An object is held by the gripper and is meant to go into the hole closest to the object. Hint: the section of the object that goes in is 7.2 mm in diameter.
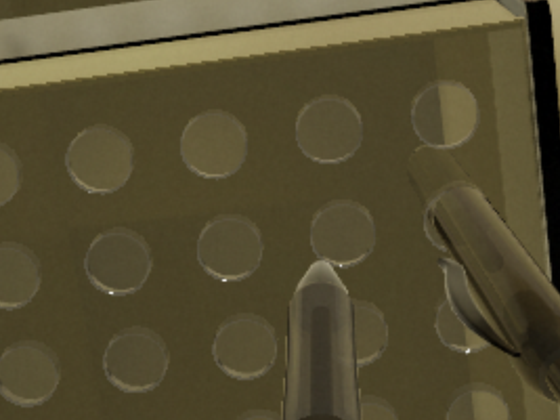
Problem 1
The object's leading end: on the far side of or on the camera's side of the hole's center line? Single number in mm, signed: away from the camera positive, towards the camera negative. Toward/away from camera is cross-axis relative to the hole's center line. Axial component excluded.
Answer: +0.5
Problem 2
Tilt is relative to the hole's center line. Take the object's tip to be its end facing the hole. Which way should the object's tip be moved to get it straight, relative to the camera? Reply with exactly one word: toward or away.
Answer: away
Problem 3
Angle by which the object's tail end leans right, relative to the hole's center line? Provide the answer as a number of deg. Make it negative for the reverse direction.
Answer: -1
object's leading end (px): [321, 268]
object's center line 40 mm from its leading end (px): [321, 390]
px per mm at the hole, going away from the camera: 5.3
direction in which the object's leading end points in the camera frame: [0.02, -0.36, 0.93]
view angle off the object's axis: 25 degrees
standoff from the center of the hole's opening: 15.9 mm
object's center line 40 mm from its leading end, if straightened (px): [323, 363]
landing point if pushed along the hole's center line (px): [320, 239]
